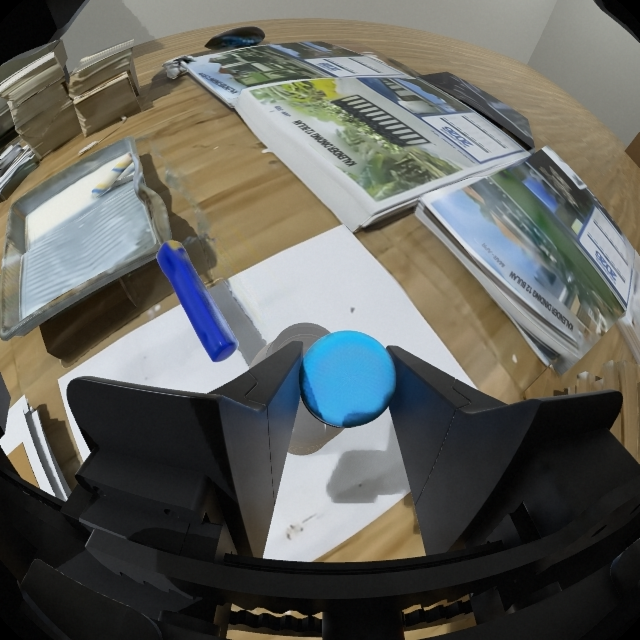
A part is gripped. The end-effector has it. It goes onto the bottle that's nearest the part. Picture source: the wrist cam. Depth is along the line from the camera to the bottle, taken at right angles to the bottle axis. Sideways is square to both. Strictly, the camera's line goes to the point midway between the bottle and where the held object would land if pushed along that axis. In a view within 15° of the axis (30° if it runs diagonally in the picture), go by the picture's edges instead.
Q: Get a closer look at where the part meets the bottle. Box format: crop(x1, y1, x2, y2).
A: crop(260, 310, 470, 520)
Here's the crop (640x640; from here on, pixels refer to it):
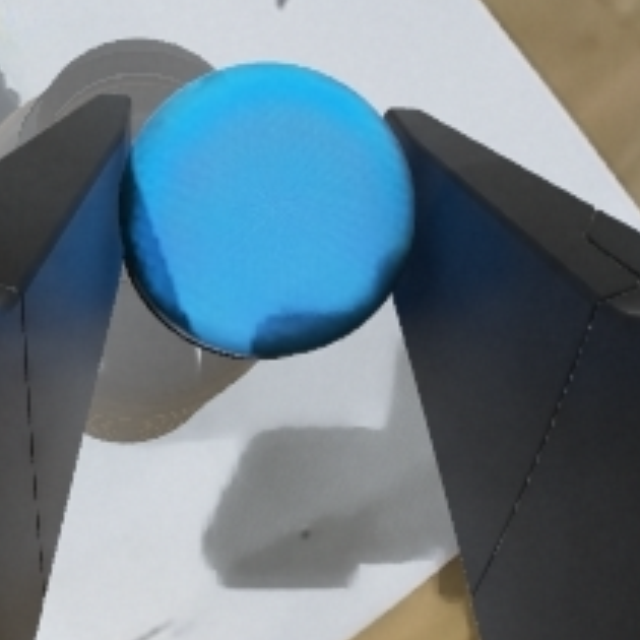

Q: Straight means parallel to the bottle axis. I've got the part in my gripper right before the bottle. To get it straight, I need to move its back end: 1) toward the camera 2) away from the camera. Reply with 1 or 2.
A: 2

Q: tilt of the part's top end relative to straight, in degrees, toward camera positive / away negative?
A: +6°

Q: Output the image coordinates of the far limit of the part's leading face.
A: (305, 105)

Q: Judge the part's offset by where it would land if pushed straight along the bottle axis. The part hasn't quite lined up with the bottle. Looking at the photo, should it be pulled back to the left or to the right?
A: It should be pulled back to the left.

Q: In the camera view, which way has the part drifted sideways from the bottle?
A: To the right

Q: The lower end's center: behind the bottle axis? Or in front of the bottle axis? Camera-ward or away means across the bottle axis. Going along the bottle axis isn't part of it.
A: in front

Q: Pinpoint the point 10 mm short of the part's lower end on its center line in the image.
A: (266, 212)

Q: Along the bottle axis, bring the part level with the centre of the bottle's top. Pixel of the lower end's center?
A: (249, 230)

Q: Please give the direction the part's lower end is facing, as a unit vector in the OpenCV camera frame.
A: [-0.05, 0.34, 0.94]

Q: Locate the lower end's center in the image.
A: (254, 225)

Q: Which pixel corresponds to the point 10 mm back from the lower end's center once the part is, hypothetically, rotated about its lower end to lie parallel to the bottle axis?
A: (271, 205)
